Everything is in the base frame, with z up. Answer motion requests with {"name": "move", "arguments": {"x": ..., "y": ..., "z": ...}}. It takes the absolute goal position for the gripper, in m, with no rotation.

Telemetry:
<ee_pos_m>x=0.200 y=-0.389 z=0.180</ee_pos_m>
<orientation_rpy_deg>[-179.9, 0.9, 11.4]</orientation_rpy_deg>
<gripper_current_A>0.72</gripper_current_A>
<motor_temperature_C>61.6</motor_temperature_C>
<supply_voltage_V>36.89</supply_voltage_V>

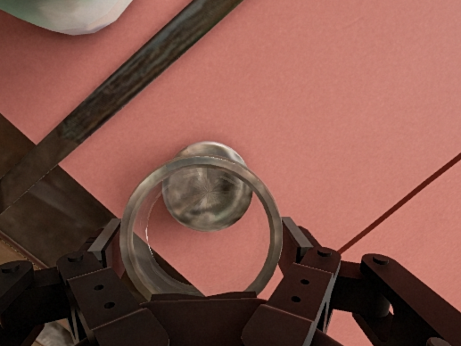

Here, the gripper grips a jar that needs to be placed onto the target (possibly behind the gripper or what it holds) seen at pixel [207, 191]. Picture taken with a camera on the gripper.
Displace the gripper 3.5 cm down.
{"name": "move", "arguments": {"x": 0.200, "y": -0.389, "z": 0.145}}
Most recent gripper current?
0.72 A
